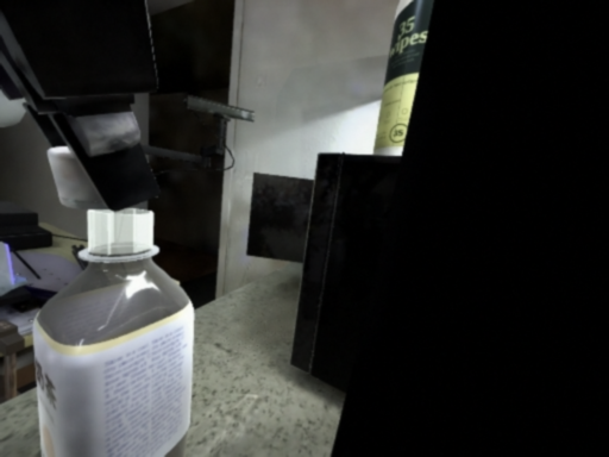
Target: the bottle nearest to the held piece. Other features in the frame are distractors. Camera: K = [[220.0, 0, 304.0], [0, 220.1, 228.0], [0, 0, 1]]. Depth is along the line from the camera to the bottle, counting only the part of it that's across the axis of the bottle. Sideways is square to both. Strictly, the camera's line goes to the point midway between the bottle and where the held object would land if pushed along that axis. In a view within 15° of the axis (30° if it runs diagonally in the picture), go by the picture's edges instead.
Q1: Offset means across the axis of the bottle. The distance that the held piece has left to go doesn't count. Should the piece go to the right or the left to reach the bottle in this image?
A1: The right
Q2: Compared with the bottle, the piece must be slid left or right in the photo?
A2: Right
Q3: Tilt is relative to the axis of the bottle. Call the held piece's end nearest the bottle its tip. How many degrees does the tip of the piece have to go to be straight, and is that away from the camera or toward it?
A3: 11°, toward the camera
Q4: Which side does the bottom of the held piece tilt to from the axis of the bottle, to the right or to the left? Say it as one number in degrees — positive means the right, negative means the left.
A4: 7
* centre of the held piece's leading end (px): [108, 199]
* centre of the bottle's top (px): [123, 210]
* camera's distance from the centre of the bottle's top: 14.2 cm
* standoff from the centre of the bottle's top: 0.50 cm
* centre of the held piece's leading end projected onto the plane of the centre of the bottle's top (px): [108, 209]
